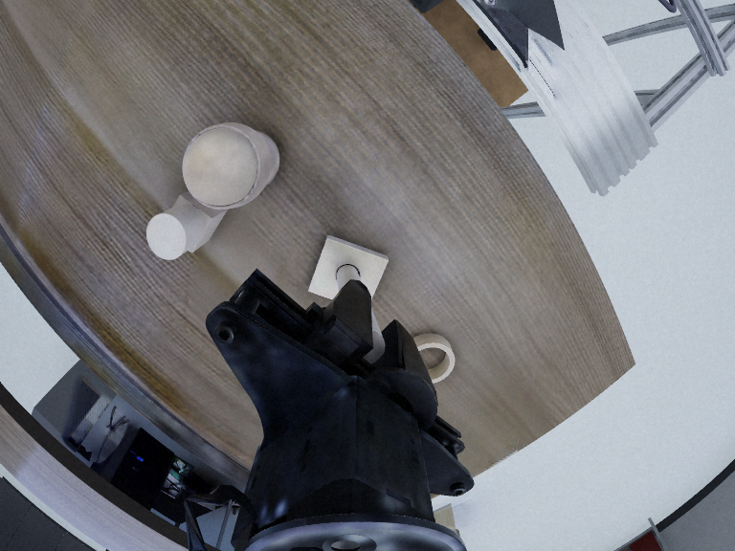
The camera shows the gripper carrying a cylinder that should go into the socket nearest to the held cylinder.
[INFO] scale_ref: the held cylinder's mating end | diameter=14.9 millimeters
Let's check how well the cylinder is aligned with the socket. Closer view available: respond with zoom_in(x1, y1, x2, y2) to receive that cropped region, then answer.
zoom_in(300, 210, 400, 310)
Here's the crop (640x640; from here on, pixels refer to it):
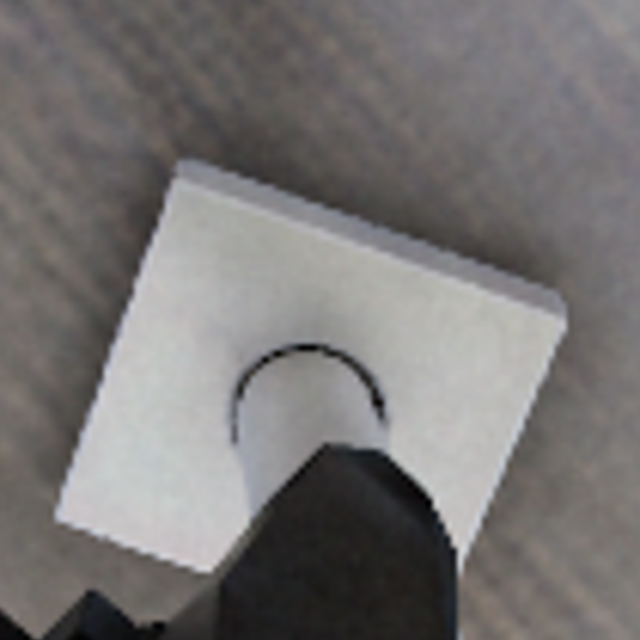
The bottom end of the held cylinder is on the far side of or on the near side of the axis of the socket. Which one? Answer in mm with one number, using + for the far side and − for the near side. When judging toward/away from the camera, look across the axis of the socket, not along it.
-1.6
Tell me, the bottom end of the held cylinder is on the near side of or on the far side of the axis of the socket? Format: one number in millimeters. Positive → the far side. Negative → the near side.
-1.6
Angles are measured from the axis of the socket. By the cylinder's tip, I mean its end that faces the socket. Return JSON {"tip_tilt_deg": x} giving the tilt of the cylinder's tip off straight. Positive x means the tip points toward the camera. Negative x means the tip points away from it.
{"tip_tilt_deg": -9}
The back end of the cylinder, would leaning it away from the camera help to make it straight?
Yes
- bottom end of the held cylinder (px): (304, 418)
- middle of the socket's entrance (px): (307, 420)
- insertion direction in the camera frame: [-0.01, -0.37, 0.93]
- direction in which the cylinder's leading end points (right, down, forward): [-0.13, -0.23, 0.96]
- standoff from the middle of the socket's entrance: 3.5 mm
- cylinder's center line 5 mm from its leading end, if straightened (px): (302, 436)
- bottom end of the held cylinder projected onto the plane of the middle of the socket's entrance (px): (305, 406)
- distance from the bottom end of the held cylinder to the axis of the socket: 1.7 mm
